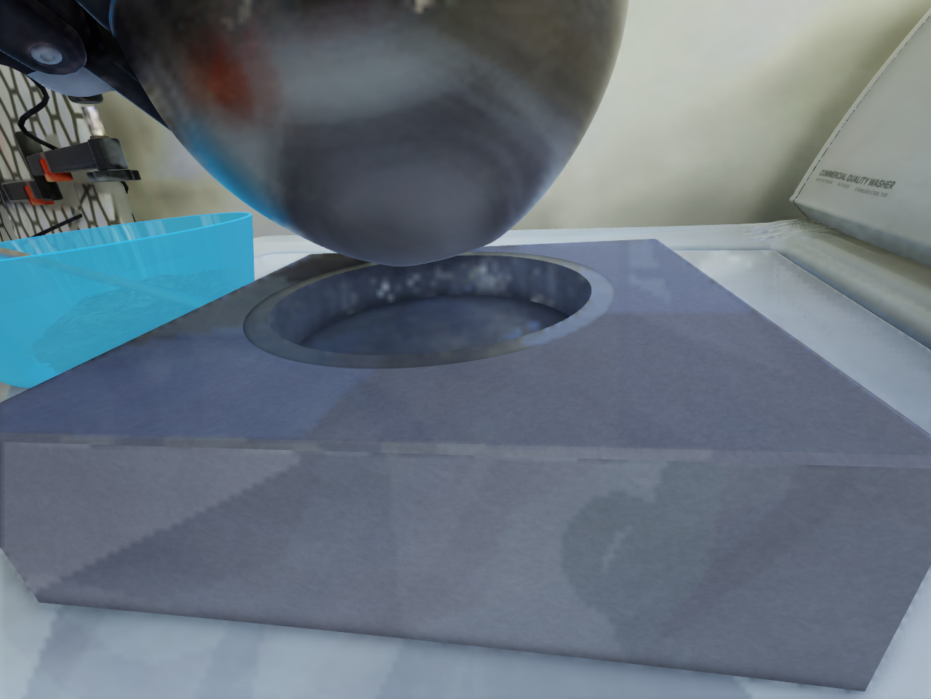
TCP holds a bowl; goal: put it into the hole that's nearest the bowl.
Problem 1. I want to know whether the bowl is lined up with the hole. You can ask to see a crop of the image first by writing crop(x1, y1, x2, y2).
crop(130, 0, 710, 580)
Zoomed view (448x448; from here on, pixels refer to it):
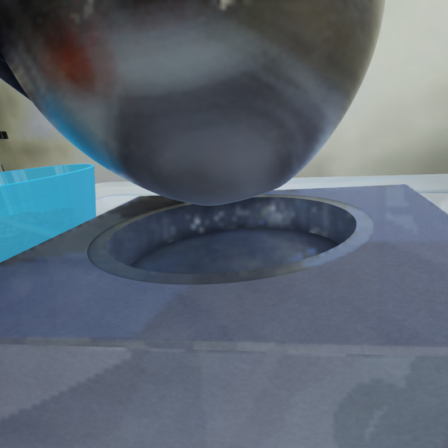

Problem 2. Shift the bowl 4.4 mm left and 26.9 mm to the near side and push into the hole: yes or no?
No. Swing the bowl's top 9° right and 3° to the near side, pivoting on its leading end. Then make that move, and guide it straight in.

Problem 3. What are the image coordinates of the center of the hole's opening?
[233, 223]

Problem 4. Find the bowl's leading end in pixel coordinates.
[242, 193]

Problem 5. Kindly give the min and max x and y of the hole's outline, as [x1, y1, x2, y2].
[106, 197, 355, 274]

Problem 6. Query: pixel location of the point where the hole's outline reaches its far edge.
[232, 198]

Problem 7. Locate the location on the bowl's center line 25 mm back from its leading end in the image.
[226, 128]

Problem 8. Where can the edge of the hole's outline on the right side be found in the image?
[349, 212]

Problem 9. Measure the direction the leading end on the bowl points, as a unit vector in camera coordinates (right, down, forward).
[0.23, 0.90, 0.37]

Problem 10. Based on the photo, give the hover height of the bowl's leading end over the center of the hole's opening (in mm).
4.6

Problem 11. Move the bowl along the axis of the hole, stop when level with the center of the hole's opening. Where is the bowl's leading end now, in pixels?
[243, 204]

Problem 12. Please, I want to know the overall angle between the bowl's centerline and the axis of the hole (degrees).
9
